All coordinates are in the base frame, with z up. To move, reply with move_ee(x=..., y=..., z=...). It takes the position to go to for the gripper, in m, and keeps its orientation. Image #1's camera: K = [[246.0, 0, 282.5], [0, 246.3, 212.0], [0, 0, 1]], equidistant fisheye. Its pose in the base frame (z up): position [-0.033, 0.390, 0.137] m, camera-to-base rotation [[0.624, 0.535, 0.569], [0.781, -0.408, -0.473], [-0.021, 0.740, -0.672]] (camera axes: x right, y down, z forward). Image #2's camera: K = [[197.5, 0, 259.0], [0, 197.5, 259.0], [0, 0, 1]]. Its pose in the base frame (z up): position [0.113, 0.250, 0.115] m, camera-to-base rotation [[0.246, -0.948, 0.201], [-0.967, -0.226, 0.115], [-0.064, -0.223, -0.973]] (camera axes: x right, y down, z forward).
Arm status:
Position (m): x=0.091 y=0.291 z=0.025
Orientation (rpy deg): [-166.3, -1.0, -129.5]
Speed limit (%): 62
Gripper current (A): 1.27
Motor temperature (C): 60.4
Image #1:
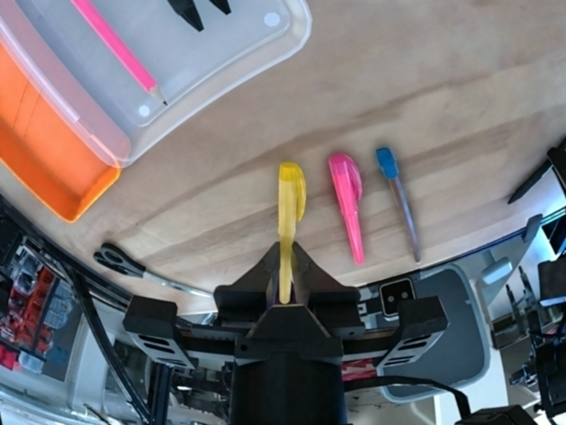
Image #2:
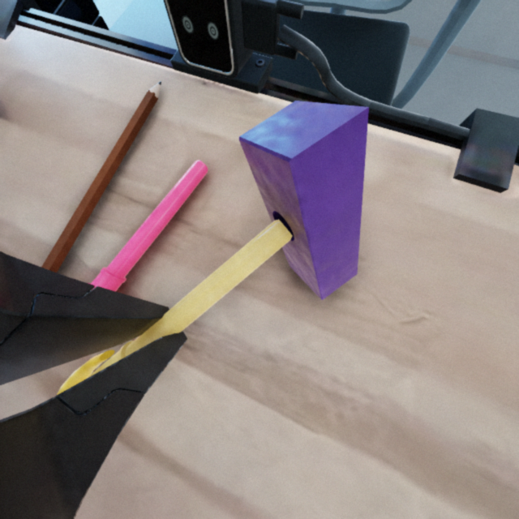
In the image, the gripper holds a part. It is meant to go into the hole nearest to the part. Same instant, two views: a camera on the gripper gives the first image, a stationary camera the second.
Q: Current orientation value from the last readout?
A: [-166.3, -1.0, -129.5]
